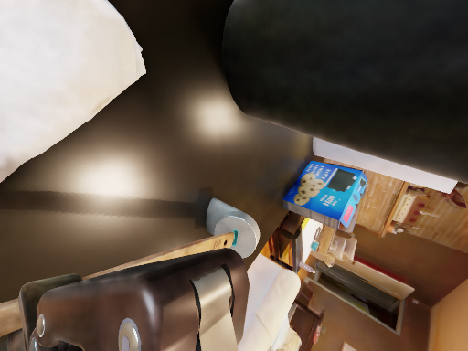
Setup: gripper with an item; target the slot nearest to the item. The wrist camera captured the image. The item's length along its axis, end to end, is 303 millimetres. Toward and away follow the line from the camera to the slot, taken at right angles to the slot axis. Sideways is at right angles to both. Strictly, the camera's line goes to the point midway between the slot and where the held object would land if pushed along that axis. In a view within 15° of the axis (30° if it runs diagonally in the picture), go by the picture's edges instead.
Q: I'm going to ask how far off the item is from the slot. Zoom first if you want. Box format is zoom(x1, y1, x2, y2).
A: zoom(190, 220, 290, 320)
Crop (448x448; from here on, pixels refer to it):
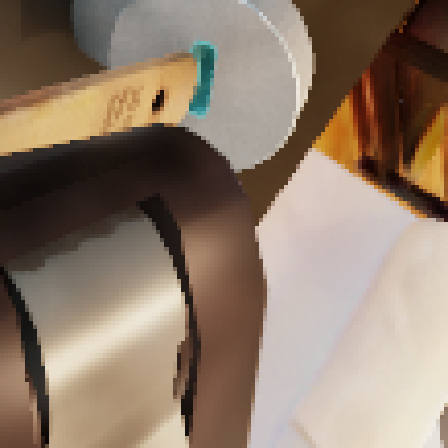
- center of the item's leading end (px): (185,85)
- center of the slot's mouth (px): (198,78)
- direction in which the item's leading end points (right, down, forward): [0.48, 0.12, 0.87]
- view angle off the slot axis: 36°
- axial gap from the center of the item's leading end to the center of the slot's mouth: 1.9 mm
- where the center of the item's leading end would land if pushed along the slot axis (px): (187,81)
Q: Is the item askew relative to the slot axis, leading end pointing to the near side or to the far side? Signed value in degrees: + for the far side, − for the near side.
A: +9
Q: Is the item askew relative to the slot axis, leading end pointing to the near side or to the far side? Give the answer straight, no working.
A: far side
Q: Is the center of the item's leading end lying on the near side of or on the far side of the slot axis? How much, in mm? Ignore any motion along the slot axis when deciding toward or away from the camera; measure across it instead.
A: far side, 3.3 mm
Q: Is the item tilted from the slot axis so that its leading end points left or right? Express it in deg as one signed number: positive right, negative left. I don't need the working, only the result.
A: +17
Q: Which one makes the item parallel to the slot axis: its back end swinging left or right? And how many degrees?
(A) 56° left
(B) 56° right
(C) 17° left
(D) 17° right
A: D
